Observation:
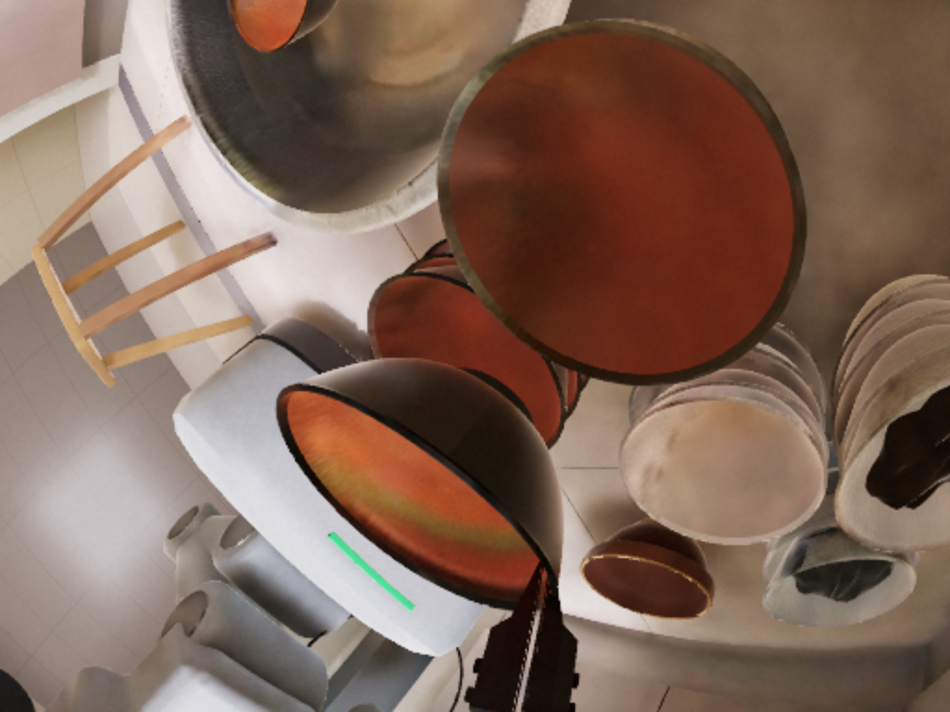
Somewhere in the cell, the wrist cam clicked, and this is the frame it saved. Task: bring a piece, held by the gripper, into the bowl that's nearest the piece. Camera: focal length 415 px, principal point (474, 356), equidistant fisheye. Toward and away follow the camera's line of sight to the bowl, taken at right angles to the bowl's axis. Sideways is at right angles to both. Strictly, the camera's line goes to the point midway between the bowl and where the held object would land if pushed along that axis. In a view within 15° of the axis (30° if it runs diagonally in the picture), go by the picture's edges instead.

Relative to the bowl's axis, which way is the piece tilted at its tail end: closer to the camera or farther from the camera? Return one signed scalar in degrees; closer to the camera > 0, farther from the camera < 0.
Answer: 1

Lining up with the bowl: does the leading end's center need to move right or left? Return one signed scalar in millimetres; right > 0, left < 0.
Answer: -21.2

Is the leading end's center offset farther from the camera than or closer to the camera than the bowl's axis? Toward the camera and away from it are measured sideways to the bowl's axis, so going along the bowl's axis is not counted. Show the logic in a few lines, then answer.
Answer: Leading end at (484, 413), bowl at (455, 378)
Gap along the axis ≈ 22.8 mm
Pushed straight in, it lands at (509, 381)
Its miss has a component of 33.0 px closer to the camera
Scale that way ≈ 1.21 px/mm
Offset = 33.0 / 1.21 = 27.3 mm
=> closer
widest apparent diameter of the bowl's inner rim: 226 px
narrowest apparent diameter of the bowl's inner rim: 131 px
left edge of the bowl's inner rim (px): (372, 306)
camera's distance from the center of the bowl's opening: 21.5 cm
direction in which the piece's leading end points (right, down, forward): [0.52, -0.57, 0.64]
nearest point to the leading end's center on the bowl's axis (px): (429, 406)
